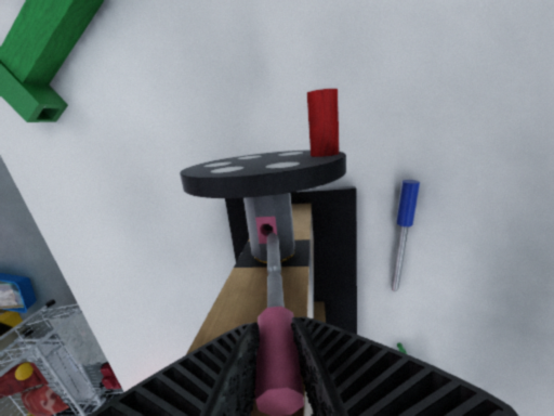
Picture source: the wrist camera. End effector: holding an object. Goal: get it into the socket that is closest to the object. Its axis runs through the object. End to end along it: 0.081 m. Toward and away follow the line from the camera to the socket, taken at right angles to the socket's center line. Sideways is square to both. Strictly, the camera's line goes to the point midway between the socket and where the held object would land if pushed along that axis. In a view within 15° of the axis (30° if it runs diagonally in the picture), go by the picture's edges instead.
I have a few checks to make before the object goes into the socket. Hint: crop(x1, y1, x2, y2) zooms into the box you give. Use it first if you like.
crop(230, 190, 340, 300)
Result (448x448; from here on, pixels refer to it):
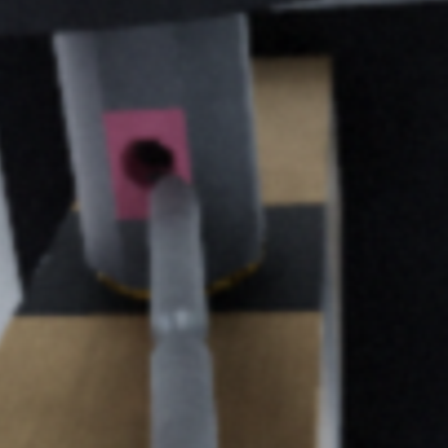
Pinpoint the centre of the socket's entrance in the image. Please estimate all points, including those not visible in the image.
(149, 164)
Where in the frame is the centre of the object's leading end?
(172, 183)
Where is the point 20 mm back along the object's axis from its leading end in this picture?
(176, 274)
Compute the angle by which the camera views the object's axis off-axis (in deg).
31
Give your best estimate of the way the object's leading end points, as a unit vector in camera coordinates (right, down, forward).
[-0.04, -0.43, 0.90]
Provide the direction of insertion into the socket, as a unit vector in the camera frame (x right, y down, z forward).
[0.14, -0.32, 0.94]
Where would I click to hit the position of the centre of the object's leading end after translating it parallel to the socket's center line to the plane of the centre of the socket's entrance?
(177, 169)
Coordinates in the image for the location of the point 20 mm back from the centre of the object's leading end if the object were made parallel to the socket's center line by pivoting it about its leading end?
(145, 257)
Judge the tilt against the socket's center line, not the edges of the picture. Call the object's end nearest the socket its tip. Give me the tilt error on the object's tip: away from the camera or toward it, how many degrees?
Toward the camera, 2°
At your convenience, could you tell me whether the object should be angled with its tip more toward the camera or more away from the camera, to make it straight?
Away
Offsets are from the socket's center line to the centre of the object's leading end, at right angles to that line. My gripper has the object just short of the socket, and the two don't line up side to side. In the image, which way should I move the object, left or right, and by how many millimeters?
Left, 3.8 mm
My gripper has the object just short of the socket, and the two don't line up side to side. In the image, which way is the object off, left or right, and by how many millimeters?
Right, 3.8 mm
